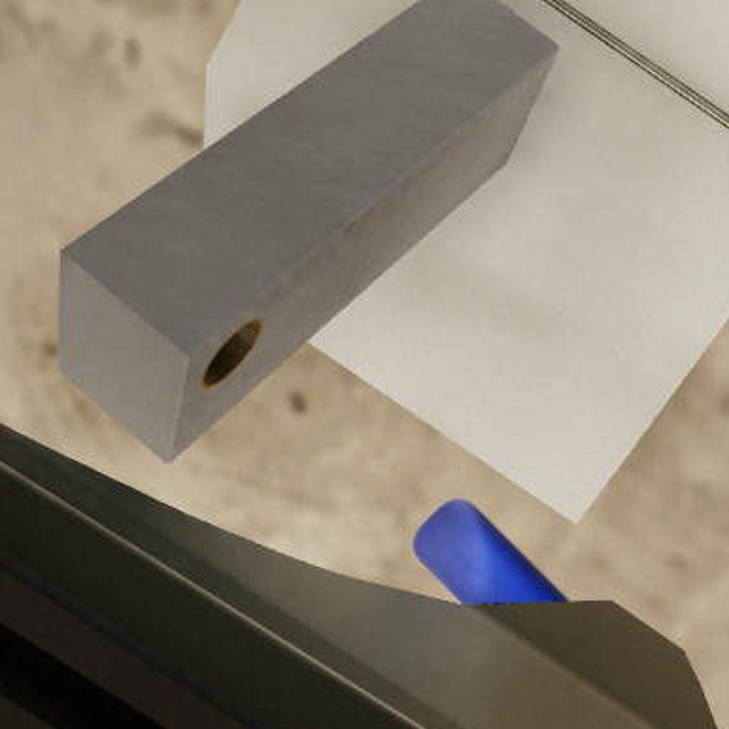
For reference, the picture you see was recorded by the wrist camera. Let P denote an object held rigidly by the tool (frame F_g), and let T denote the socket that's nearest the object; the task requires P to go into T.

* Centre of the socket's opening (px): [232, 353]
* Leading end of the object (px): [429, 516]
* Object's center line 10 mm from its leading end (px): [486, 571]
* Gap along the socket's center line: 34.5 mm
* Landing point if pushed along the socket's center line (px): [228, 349]

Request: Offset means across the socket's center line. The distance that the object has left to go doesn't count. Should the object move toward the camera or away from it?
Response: away

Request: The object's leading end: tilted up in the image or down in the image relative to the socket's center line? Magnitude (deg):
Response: 4° up

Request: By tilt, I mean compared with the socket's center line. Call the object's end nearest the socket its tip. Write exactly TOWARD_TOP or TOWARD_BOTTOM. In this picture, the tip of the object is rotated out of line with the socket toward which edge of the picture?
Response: TOWARD_TOP
